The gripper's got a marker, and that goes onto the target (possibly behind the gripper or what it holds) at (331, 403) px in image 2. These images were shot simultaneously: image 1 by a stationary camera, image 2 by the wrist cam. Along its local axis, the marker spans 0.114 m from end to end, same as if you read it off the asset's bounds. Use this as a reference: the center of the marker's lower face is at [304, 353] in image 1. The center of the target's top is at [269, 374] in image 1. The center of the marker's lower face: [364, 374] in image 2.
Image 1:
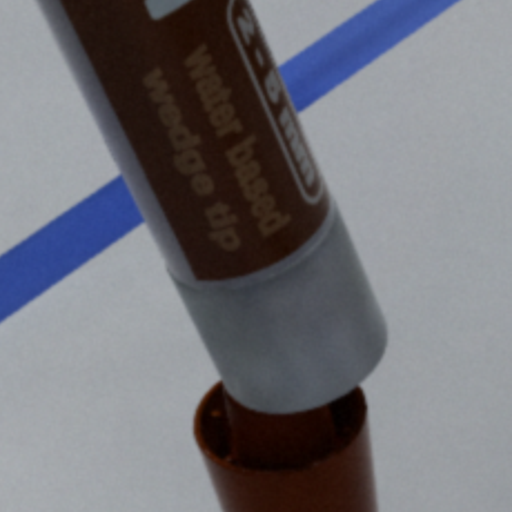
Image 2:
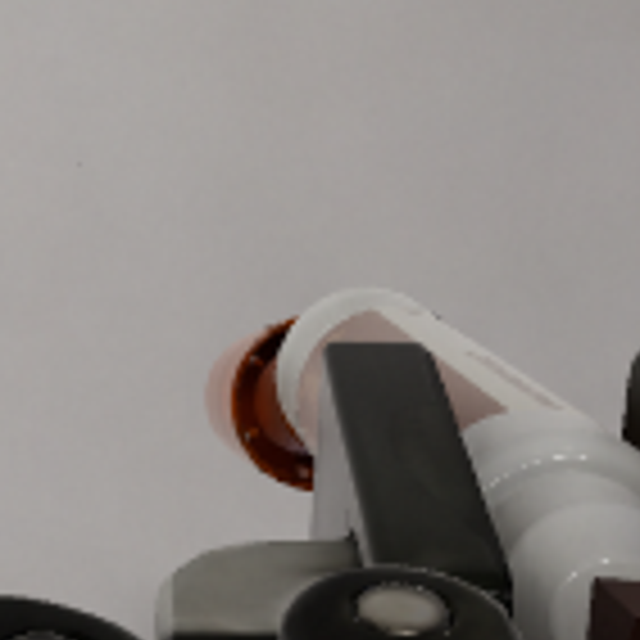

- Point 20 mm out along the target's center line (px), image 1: [230, 217]
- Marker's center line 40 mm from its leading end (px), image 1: [155, 29]
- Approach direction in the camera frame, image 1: [0.27, 0.83, 0.49]
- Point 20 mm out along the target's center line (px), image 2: [383, 408]
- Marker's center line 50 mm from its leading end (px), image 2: [451, 459]
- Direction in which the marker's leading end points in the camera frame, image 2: [0.00, -0.11, 0.99]
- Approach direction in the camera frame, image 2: [-0.12, 0.01, 0.99]
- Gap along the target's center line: 2.2 mm
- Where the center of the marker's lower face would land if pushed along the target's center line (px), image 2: [359, 374]
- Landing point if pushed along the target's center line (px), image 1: [308, 369]

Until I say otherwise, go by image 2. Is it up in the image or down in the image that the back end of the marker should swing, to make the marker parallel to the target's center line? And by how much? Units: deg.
Up, 7°

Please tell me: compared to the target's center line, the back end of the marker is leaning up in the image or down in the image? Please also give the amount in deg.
Down, 7°

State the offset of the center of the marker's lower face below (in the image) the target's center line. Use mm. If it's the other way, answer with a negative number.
-2.9

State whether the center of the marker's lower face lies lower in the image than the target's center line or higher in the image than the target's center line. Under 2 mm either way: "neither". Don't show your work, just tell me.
Higher

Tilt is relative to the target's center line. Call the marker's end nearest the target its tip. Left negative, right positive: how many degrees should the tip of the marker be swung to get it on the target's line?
-6°

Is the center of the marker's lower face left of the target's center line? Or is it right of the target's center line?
Right
